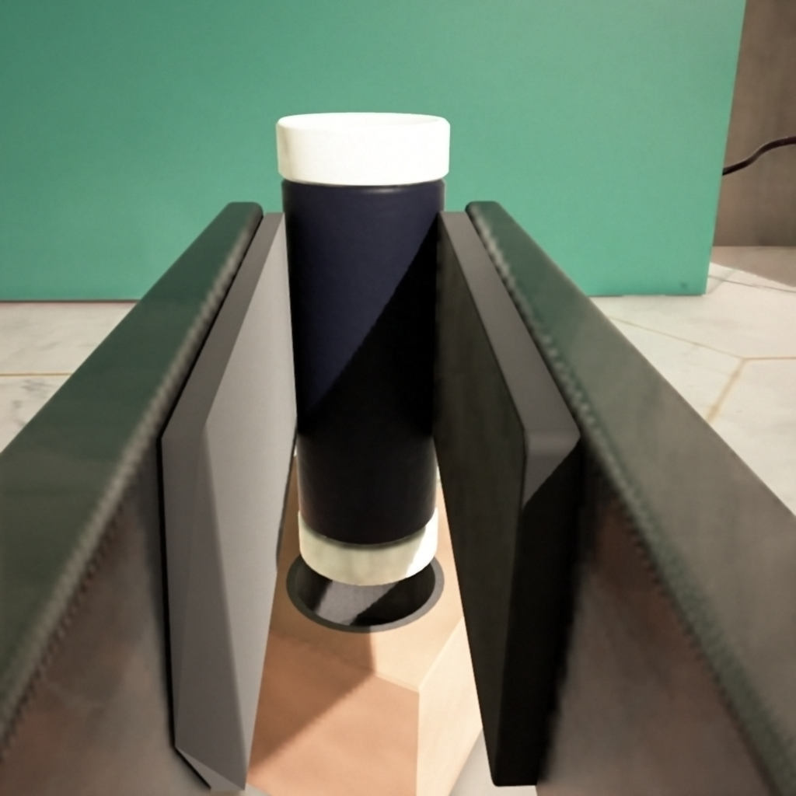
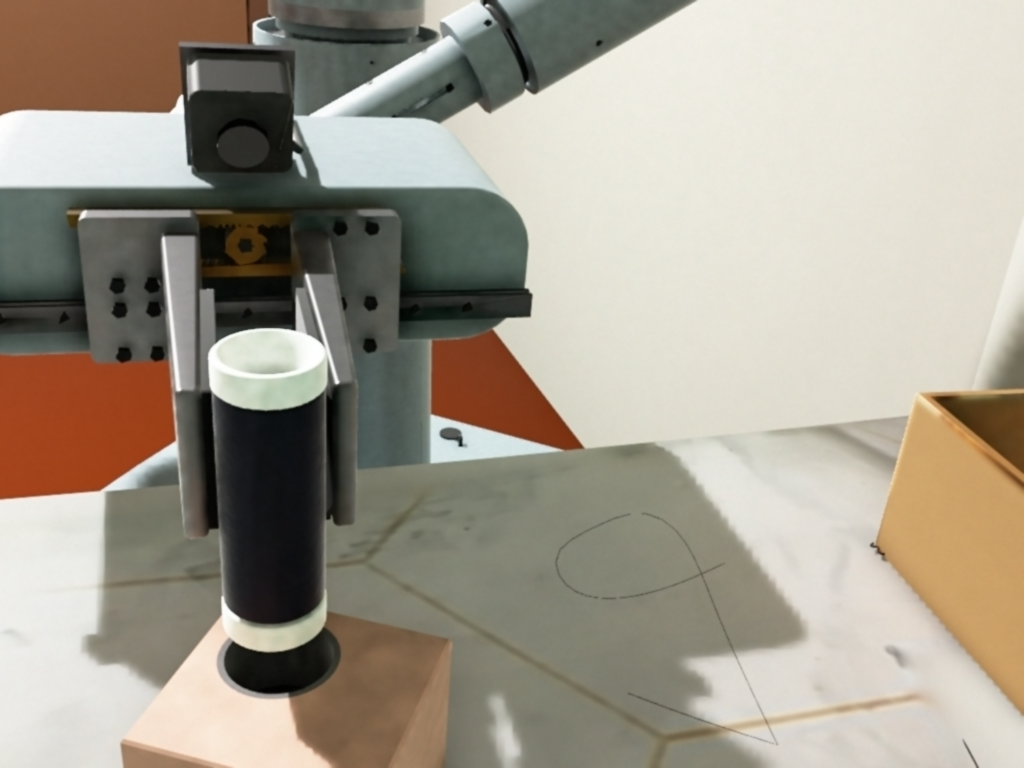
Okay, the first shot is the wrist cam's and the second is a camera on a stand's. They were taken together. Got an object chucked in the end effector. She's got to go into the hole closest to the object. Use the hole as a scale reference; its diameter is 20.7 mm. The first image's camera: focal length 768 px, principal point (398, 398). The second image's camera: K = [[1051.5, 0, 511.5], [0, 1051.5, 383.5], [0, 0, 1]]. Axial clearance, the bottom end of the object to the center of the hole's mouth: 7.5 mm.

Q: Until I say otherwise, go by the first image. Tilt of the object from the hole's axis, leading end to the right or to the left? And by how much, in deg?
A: Right, 0.3°

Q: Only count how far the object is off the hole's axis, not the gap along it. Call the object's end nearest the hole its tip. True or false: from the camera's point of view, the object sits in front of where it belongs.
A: True

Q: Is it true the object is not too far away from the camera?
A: Yes

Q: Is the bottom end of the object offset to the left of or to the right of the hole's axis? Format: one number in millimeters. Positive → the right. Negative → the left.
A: 0.4

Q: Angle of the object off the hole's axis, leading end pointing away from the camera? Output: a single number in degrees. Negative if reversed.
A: -1.3
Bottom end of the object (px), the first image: (368, 544)
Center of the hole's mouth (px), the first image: (365, 577)
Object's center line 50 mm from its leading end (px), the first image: (363, 182)
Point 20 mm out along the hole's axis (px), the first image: (364, 460)
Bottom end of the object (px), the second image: (275, 618)
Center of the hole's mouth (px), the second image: (279, 656)
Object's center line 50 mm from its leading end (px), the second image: (269, 388)
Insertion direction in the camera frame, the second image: [-0.07, 0.89, 0.44]
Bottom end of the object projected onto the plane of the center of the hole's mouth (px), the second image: (276, 649)
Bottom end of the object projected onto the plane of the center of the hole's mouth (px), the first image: (368, 586)

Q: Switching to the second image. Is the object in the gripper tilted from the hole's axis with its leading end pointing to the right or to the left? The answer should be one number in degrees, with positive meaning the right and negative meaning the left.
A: -0.4

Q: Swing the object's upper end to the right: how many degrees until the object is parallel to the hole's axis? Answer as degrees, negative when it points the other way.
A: -0.4
